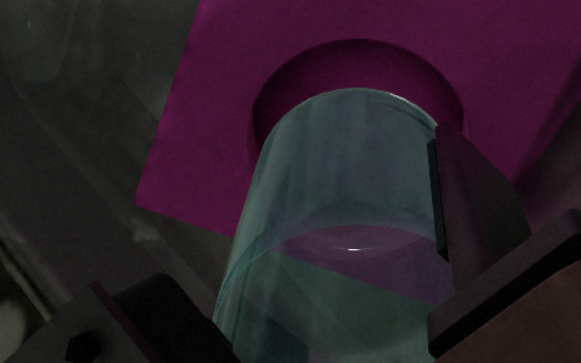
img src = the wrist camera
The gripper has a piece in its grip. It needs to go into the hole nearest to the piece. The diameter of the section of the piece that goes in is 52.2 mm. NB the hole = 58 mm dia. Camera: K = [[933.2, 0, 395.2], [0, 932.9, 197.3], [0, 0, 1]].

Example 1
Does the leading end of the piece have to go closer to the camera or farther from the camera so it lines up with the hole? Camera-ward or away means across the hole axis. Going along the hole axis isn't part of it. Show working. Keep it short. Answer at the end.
Leading end at (357, 175), hole at (358, 144)
Gap along the axis ≈ 6.6 mm
Pushed straight in, it lands at (357, 163)
Its miss has a component of 18.9 px farther from the camera
Scale that way ≈ 3.41 px/mm
Offset = 18.9 / 3.41 = 5.5 mm
=> closer
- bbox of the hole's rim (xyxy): [247, 38, 468, 239]
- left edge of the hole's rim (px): (246, 142)
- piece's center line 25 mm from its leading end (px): (357, 224)
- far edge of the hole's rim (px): (356, 239)
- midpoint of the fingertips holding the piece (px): (362, 250)
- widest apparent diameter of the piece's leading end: 192 px
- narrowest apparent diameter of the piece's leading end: 169 px
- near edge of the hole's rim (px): (359, 38)
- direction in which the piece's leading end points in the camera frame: [-0.04, -0.49, 0.87]
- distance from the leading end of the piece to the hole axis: 5.5 mm
